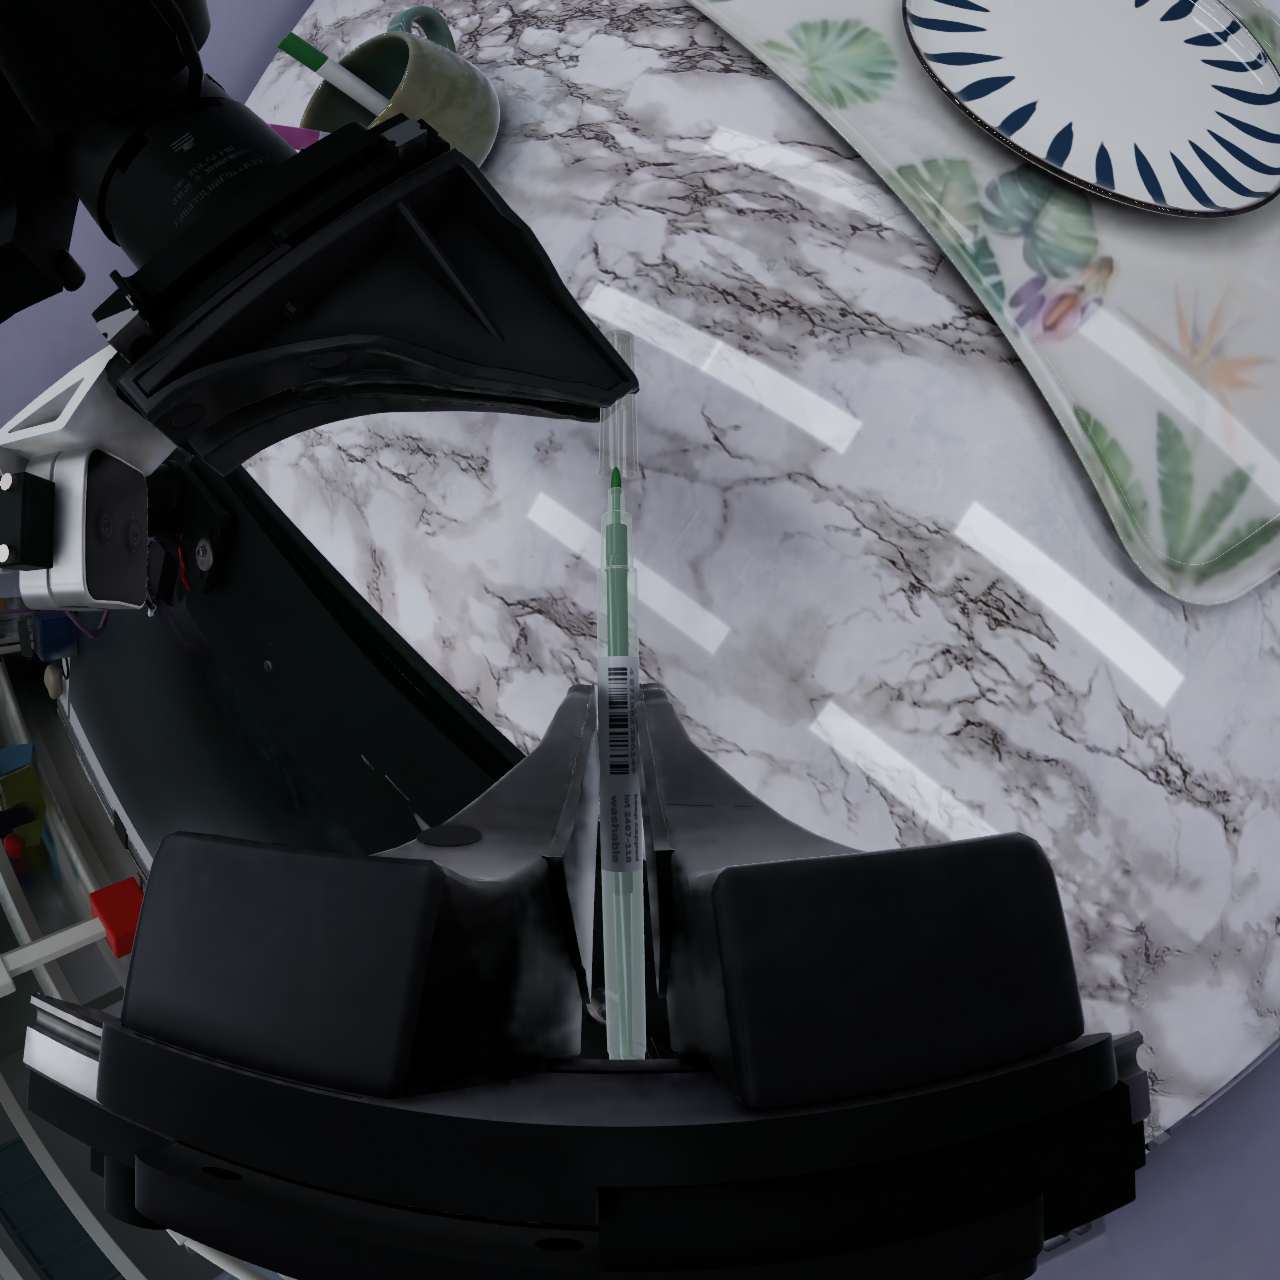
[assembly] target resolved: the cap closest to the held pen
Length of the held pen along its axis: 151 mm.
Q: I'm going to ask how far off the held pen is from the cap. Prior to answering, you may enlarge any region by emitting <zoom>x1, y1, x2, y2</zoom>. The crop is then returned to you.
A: <zoom>550, 440, 670, 560</zoom>
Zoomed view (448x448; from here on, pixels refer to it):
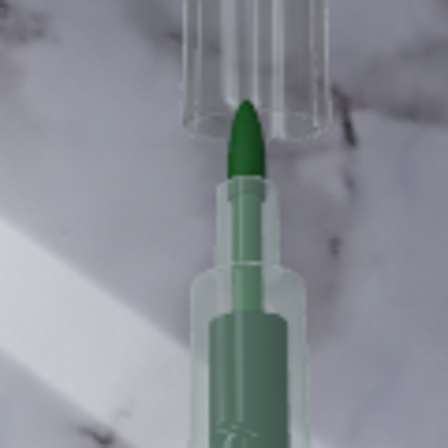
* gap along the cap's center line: 0 mm
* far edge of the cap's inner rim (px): (256,140)
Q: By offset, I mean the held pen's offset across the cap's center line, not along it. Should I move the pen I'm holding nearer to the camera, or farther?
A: I should move it farther.
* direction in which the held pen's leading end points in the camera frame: [-0.02, -0.99, 0.14]
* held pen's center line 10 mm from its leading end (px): (247,237)
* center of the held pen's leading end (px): (246,99)
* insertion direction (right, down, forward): [-0.02, -1.00, -0.01]
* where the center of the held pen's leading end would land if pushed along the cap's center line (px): (246,97)
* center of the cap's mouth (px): (256,125)
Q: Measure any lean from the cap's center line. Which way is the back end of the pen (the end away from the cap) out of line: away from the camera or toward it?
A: Toward it
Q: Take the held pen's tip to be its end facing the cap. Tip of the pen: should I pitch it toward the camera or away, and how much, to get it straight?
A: Toward, 8.5°
